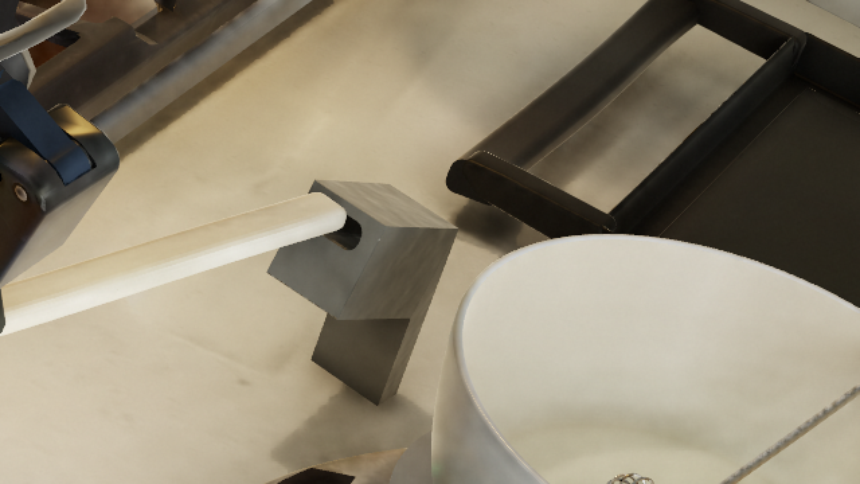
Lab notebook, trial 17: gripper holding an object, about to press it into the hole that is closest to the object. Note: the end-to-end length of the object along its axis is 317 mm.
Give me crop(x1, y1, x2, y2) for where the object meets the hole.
crop(220, 150, 390, 320)
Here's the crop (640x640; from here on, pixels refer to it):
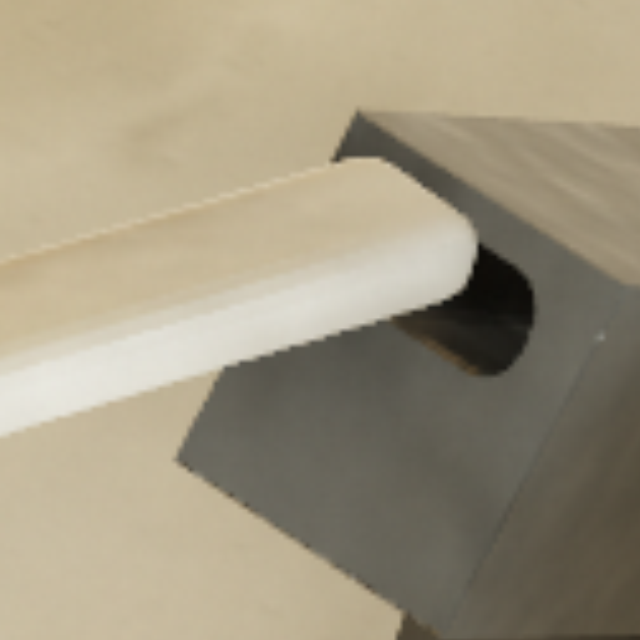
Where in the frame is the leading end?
(425, 220)
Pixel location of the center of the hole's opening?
(451, 294)
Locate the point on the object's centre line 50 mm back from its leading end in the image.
(29, 348)
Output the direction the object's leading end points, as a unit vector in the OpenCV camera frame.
[0.62, -0.22, 0.75]
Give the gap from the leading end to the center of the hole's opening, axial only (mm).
4.8 mm
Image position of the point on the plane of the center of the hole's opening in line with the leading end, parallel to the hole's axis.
(451, 221)
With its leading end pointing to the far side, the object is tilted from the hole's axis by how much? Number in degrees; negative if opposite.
-14
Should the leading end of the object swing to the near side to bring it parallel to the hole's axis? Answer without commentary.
no
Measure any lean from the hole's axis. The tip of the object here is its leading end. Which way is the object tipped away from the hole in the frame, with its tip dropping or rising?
rising
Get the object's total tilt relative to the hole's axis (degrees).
20°
